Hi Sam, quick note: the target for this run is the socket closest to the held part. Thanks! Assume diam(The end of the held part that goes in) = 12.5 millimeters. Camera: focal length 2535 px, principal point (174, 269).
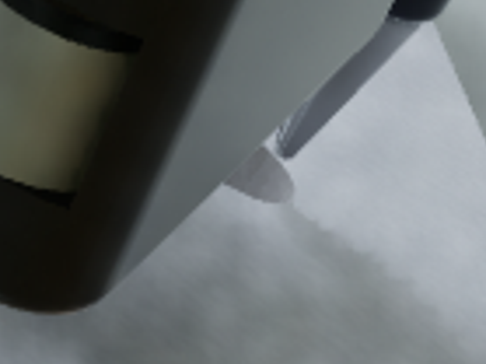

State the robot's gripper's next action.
Swing the held part's rear end 5 degrees to the right and 6 degrees away from the viewer, pivoting on its leading end. Shift the held part 5.5 mm to the left and 4.0 mm away from the viewer. Then push it straight in.
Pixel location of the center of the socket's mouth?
(220, 145)
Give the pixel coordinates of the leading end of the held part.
(281, 155)
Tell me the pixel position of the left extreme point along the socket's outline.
(145, 91)
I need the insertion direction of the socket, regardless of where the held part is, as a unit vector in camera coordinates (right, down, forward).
[-0.54, 0.76, 0.36]
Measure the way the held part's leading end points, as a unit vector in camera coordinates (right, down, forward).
[-0.45, 0.77, 0.45]
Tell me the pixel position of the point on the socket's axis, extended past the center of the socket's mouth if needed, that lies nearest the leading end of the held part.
(243, 112)
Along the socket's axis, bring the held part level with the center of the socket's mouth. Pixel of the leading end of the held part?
(257, 188)
